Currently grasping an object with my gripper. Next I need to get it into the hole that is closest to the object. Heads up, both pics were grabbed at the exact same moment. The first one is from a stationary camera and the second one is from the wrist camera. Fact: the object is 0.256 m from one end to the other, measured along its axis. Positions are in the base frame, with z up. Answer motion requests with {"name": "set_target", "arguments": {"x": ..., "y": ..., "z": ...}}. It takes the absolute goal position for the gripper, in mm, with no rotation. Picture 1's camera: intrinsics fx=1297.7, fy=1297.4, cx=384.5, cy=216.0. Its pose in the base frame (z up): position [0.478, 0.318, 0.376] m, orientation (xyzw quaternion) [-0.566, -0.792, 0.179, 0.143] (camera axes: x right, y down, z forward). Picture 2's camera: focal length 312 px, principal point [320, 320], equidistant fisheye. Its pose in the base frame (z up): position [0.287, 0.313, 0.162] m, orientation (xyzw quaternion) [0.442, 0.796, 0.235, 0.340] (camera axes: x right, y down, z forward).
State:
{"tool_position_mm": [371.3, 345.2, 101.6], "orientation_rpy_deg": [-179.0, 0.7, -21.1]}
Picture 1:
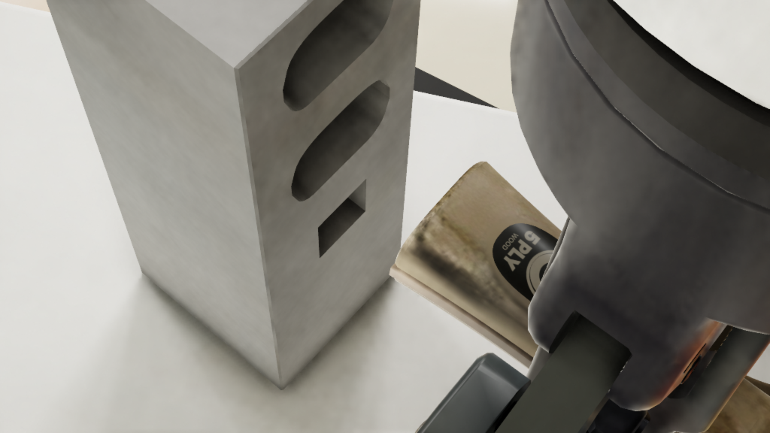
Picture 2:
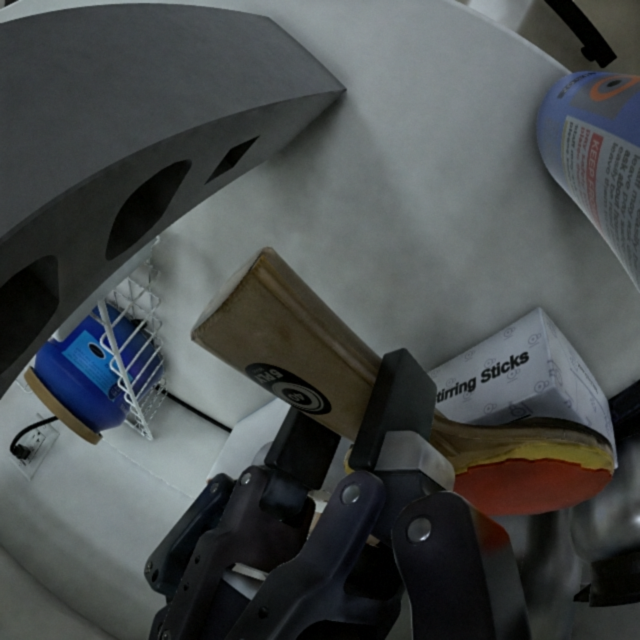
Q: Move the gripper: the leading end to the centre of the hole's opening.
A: {"name": "set_target", "arguments": {"x": 359.9, "y": 318.9, "z": 101.4}}

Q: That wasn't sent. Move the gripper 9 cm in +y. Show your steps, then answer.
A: Now at [371.3, 345.2, 101.6]
Move by [0.0, 90.0, 0.0]
x: 371.3 + 0.0 = 371.3
y: 345.2 + 90.0 = 435.2
z: 101.6 + 0.0 = 101.6
Answer: {"name": "set_target", "arguments": {"x": 371.3, "y": 435.2, "z": 101.6}}
